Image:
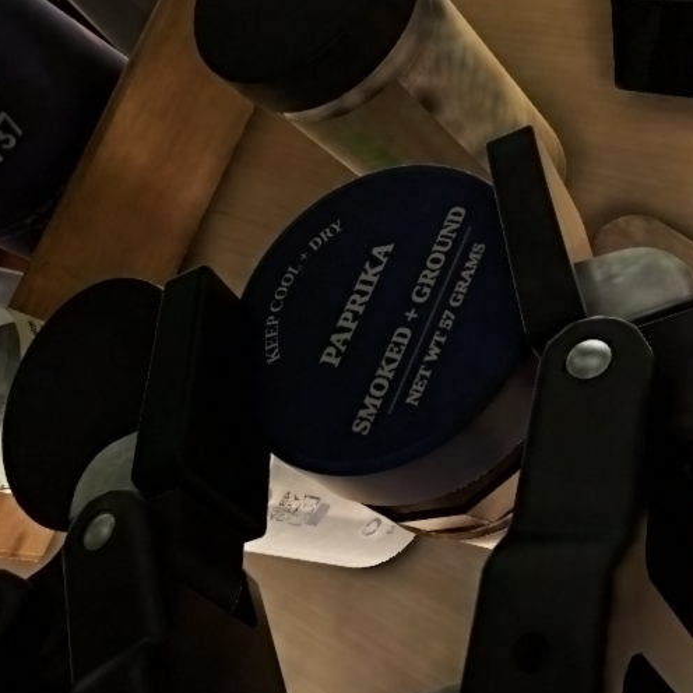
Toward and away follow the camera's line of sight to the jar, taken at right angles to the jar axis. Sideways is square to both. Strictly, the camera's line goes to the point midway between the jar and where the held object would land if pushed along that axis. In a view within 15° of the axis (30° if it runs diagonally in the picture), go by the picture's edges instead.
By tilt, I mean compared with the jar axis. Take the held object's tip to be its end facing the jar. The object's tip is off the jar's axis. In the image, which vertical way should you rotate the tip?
Up
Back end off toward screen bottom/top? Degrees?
Toward screen top, 8.9°
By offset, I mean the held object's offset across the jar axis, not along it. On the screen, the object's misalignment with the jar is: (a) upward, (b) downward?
(a) upward
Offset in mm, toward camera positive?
-1 mm
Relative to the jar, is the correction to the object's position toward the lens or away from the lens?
Toward the lens
